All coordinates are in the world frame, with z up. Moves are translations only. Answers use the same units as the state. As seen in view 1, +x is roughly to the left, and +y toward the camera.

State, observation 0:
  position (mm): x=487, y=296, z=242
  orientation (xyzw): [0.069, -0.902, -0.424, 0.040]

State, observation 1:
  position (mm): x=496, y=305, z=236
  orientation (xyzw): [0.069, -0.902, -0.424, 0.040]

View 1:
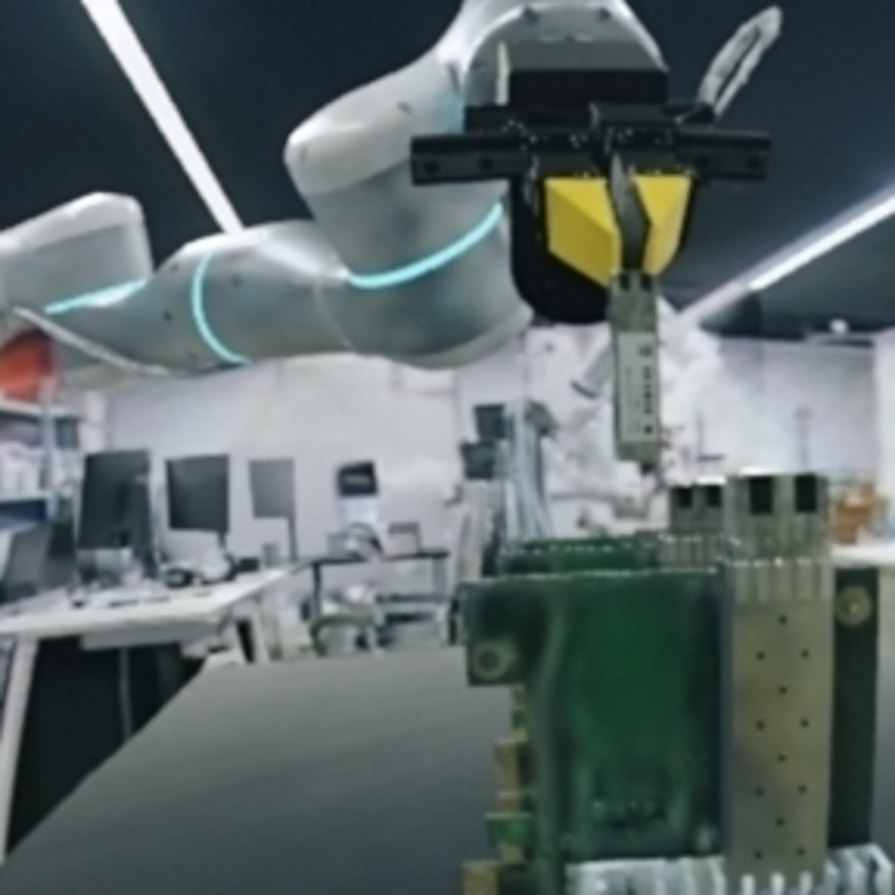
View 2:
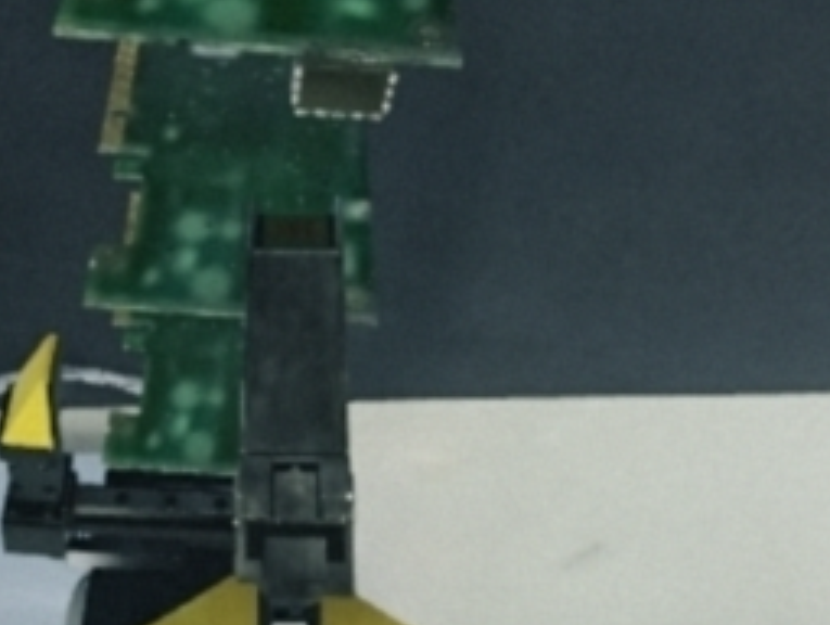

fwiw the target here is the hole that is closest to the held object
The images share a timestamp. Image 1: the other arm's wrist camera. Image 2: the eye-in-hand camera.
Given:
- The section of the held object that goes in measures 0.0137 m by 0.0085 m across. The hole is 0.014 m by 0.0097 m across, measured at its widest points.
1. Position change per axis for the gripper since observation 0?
x=9, y=9, z=-6
